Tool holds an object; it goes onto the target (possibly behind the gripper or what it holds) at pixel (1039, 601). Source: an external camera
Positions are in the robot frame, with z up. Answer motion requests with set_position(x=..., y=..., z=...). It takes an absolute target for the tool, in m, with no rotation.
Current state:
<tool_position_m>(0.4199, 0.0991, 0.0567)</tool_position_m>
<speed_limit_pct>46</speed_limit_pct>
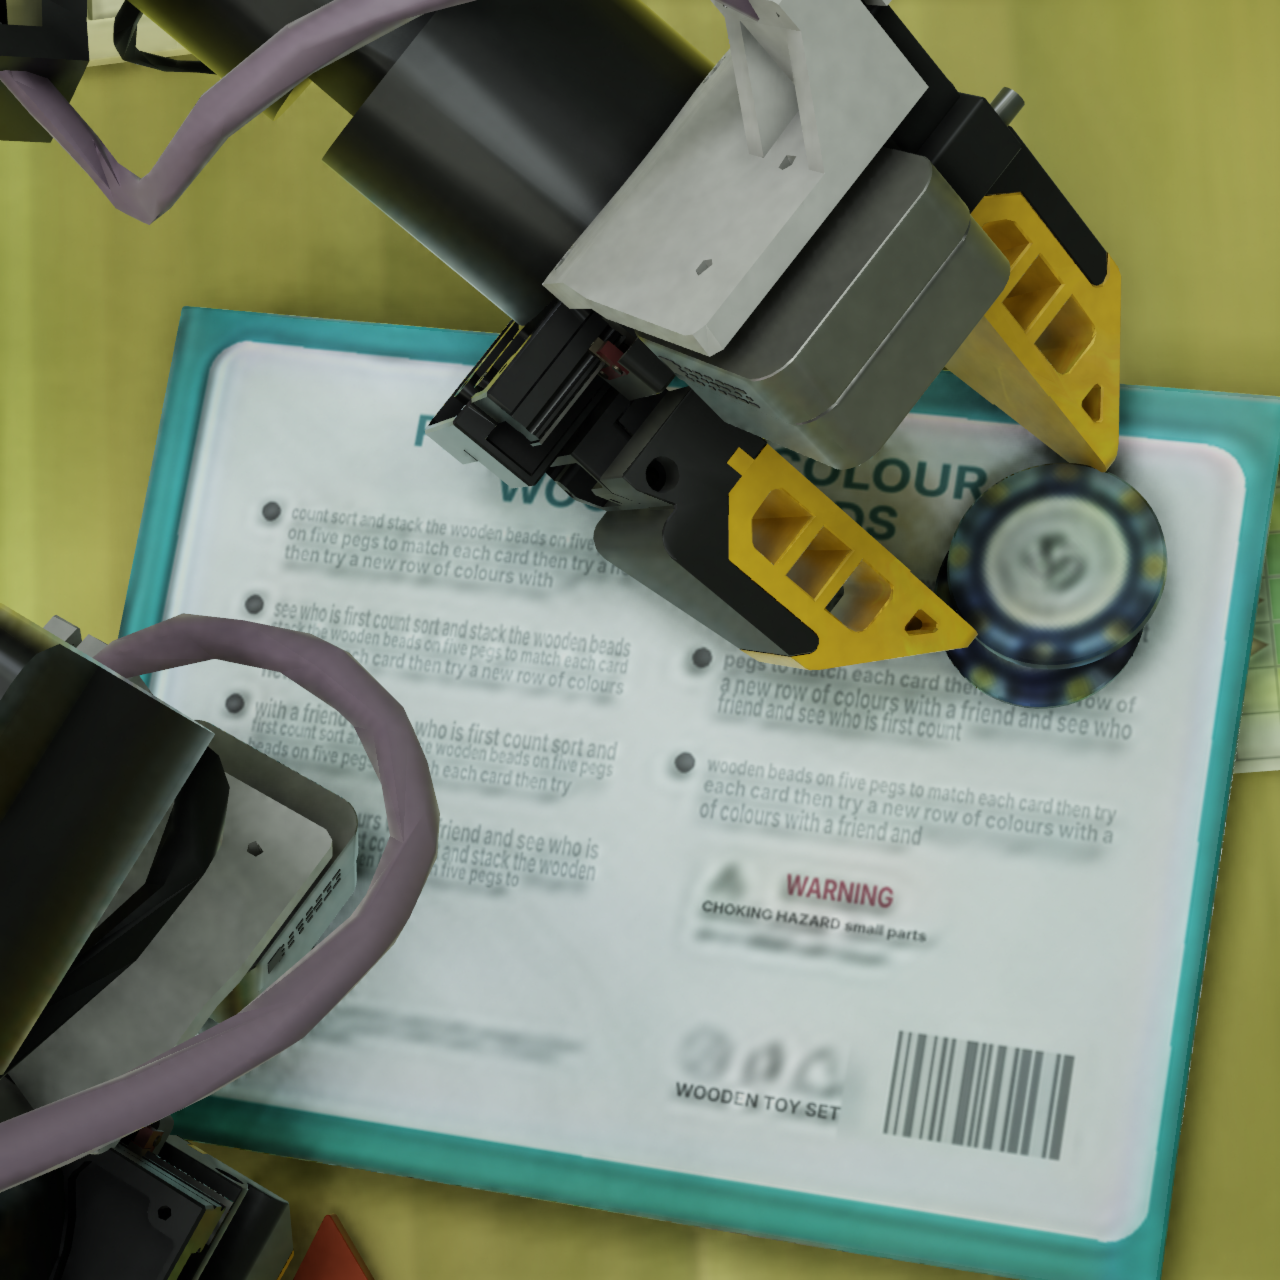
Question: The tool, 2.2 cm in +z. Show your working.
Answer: Now at (0.4199, 0.0991, 0.0567)
Move by (0.0000, 0.0000, 0.0220)
x: 0.4199 + 0.0000 = 0.4199
y: 0.0991 + 0.0000 = 0.0991
z: 0.0567 + 0.0220 = 0.0787
So: set_position(x=0.4199, y=0.0991, z=0.0787)
